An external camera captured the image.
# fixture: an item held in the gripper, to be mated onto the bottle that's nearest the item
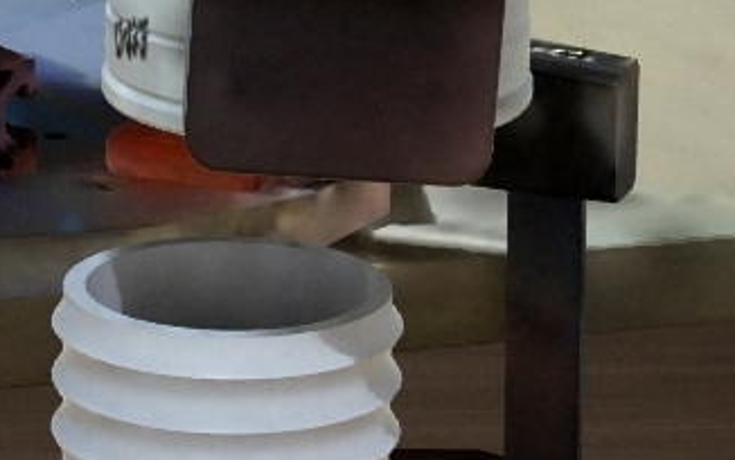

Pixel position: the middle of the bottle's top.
(228, 285)
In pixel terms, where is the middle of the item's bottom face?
(316, 93)
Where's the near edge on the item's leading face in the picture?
(317, 152)
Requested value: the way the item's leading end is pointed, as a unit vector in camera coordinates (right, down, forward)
[-0.01, 0.96, 0.27]
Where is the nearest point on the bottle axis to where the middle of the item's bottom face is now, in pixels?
(231, 88)
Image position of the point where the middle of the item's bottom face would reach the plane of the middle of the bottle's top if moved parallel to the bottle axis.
(312, 290)
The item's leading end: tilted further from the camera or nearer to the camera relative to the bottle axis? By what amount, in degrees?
0°
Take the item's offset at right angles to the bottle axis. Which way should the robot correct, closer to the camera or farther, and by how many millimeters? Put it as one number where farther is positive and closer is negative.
+0.8 mm
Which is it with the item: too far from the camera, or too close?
Too close to the camera, 0.8 mm.
